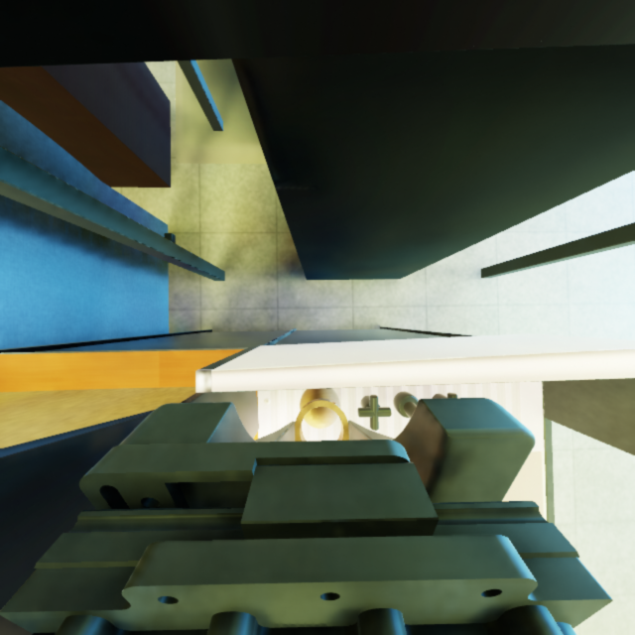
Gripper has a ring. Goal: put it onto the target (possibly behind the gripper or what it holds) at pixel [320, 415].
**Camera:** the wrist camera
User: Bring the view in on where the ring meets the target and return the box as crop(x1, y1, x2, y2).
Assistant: crop(270, 390, 370, 490)
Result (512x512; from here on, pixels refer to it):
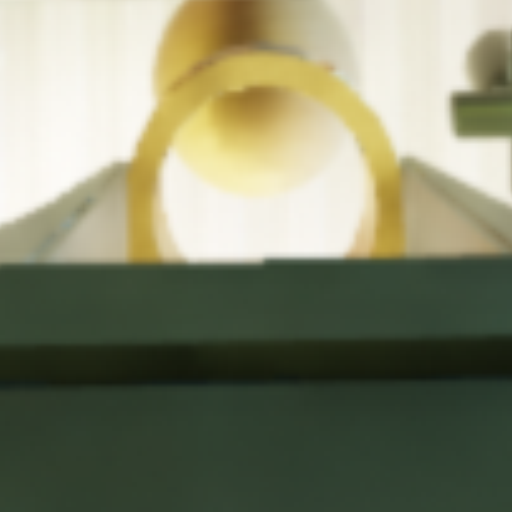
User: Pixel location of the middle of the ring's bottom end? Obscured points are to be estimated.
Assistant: (263, 182)
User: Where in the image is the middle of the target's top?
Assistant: (260, 130)
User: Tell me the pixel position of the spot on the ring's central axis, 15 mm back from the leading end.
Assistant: (265, 206)
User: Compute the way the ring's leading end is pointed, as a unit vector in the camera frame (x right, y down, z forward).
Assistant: [0.01, 0.32, 0.95]
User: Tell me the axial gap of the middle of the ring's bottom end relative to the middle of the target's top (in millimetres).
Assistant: 15.7 mm
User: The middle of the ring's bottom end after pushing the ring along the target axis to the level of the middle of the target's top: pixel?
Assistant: (259, 132)
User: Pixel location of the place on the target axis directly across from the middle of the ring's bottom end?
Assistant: (265, 180)
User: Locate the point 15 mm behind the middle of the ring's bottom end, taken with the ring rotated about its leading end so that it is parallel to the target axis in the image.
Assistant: (268, 242)
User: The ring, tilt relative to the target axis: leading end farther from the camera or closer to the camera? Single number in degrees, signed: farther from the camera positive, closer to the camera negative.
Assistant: 18
